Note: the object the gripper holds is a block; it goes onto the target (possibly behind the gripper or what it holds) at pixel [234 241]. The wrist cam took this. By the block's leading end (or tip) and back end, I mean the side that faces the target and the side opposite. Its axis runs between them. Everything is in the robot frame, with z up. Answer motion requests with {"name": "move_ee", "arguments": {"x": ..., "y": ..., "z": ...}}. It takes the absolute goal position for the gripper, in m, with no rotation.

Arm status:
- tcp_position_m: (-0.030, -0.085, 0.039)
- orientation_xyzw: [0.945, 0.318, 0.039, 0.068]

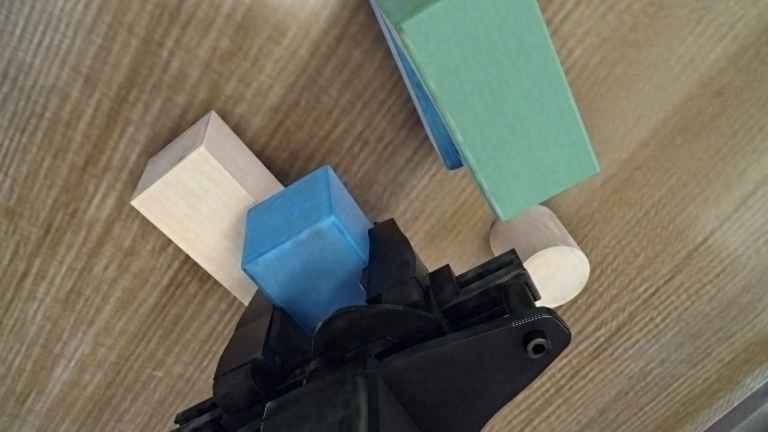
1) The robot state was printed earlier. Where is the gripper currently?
(-0.030, -0.085, 0.039)

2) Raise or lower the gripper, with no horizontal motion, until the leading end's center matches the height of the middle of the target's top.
{"name": "move_ee", "arguments": {"x": -0.030, "y": -0.085, "z": 0.036}}

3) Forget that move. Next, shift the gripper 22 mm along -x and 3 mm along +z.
{"name": "move_ee", "arguments": {"x": -0.052, "y": -0.085, "z": 0.042}}

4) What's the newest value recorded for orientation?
[0.945, 0.318, 0.039, 0.068]
